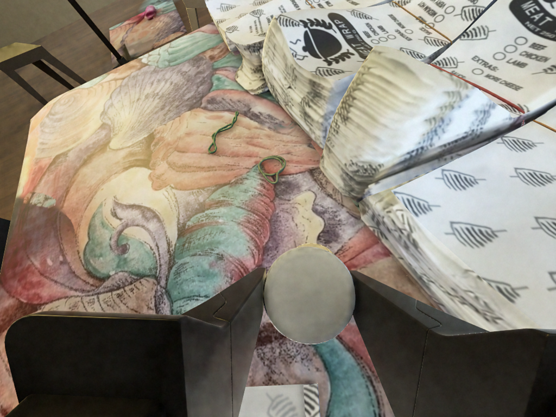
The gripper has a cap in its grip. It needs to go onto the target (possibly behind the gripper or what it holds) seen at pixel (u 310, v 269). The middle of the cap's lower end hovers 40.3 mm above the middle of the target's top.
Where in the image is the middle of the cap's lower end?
[307, 290]
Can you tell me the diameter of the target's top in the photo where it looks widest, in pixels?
54 px
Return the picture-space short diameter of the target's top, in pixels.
52 px
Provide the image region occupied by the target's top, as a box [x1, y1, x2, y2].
[285, 243, 337, 296]
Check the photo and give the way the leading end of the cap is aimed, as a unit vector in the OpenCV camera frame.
[0.02, 0.17, 0.99]
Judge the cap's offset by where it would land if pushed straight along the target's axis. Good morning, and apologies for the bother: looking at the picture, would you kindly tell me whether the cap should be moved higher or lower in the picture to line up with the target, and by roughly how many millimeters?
Higher, by 16 mm
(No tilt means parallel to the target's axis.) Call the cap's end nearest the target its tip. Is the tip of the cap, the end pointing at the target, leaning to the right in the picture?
No
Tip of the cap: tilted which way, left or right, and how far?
10° to the left
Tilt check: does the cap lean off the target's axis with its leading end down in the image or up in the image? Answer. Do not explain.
Up
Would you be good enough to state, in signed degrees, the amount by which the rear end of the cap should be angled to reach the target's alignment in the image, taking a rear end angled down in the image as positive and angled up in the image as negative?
-15°
